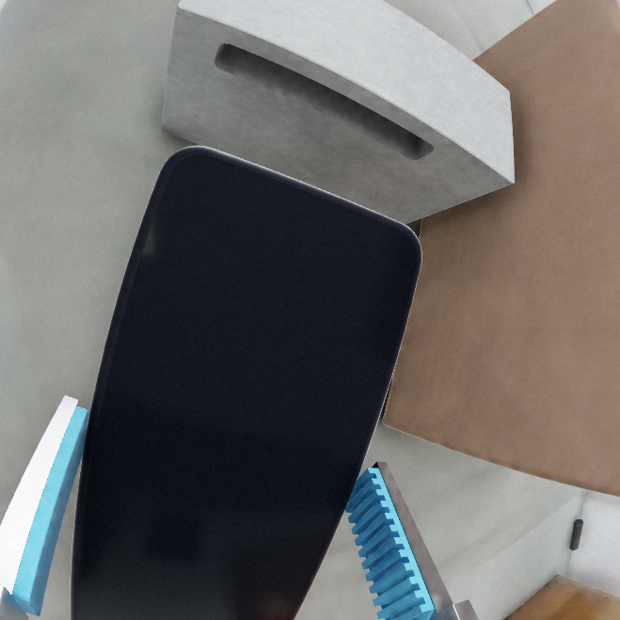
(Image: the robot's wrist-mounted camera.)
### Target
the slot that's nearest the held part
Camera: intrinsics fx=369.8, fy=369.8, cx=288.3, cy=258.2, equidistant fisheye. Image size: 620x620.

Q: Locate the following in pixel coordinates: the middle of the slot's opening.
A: (330, 103)

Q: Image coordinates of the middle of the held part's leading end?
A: (309, 188)

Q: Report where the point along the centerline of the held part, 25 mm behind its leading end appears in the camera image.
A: (283, 276)

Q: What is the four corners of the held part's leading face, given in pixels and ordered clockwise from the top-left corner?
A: (192, 138), (418, 228), (400, 231), (190, 151)

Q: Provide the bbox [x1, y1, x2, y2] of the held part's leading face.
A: [190, 138, 418, 231]

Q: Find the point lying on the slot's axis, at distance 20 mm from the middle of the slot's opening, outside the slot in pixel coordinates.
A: (317, 152)

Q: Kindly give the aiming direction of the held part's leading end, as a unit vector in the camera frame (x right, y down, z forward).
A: [0.28, -0.95, 0.14]

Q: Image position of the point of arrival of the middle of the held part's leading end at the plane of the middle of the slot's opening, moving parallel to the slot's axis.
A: (335, 95)

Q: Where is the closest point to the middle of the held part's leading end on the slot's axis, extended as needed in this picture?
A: (305, 194)

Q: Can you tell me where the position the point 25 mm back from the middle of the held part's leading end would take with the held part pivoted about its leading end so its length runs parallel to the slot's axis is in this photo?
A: (286, 275)

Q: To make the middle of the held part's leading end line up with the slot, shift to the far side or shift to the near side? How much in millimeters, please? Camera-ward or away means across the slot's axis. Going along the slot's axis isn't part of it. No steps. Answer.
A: 5 mm to the far side

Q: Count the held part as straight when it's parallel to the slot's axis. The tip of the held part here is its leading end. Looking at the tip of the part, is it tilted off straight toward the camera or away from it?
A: Toward

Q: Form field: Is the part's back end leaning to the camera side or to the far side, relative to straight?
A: The back end leans 7° to the far side.

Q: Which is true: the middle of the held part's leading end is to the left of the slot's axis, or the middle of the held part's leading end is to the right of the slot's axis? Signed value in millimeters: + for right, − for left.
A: 1

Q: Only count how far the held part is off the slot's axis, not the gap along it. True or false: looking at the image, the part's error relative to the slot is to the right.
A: True

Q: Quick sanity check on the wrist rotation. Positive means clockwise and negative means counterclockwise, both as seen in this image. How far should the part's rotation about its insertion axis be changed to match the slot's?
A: 2°

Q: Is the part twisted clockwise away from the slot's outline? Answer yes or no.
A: No

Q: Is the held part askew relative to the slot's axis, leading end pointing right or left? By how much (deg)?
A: 1° right

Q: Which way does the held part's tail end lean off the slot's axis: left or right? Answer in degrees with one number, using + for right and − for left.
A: -1

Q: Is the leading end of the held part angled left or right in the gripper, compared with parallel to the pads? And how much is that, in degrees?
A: 0°
